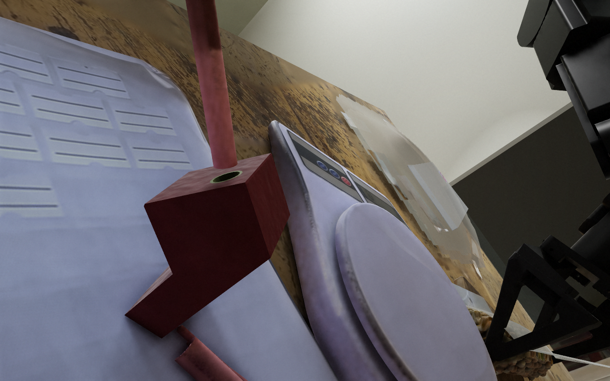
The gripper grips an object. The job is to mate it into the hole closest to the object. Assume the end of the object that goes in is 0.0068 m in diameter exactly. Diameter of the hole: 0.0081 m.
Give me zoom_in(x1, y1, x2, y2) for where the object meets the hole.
zoom_in(140, 60, 300, 220)
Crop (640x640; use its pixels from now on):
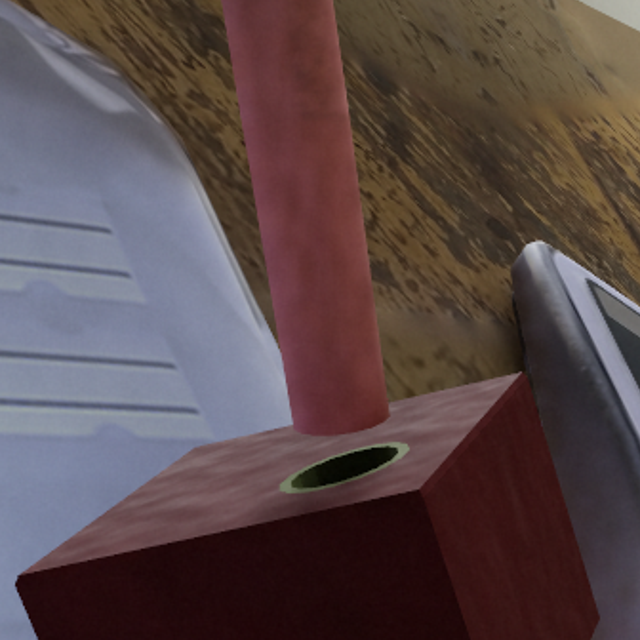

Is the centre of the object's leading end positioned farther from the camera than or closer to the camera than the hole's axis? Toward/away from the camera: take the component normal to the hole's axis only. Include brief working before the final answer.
Leading end at (343, 434), hole at (344, 467)
Gap along the axis ≈ 3.0 mm
Pushed straight in, it lands at (357, 473)
Its miss has a component of 9.6 px closer to the camera
Scale that way ≈ 3.09 px/mm
Offset = 9.6 / 3.09 = 3.1 mm
So: closer

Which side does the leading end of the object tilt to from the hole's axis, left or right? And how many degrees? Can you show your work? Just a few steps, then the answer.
Leading end at (343, 434)
20 mm back along its center line: (299, 146)
If it were straight, that would be at (247, 154)
The difference has a component of 51.2 px right
At about 15.29 px/mm, that's 51.2 / 15.29 = 3.3 mm
Its back end leans asin(3.3 / 20) = 9° that way, so its leading end points left
So: left, 9°

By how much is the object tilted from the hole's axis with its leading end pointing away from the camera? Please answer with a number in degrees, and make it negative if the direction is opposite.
6
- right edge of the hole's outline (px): (398, 449)
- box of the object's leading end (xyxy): [295, 419, 391, 449]
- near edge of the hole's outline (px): (348, 479)
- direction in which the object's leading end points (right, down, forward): [0.07, 0.93, 0.36]
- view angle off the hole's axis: 77°
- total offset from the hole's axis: 3.2 mm
